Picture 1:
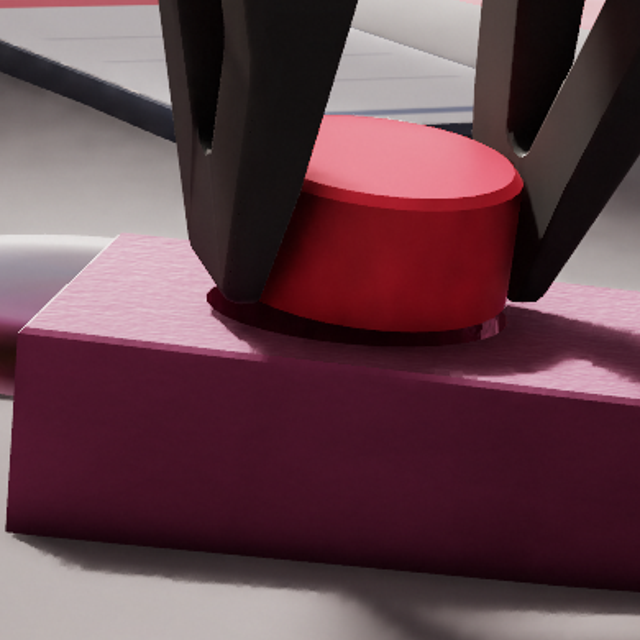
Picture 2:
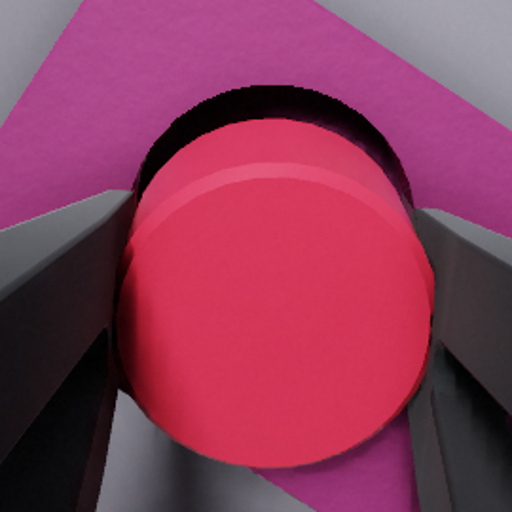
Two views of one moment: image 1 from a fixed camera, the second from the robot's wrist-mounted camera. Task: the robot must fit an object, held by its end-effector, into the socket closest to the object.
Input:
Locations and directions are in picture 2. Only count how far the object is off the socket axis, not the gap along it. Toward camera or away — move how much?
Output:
1.7 mm toward the camera.
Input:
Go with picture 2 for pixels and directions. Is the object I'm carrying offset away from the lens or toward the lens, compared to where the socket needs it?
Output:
It's offset away from the lens.
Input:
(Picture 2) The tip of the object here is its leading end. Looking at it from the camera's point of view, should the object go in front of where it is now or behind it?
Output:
front
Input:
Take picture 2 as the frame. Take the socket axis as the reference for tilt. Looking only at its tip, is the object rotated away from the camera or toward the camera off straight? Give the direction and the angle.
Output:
Toward the camera, 6°
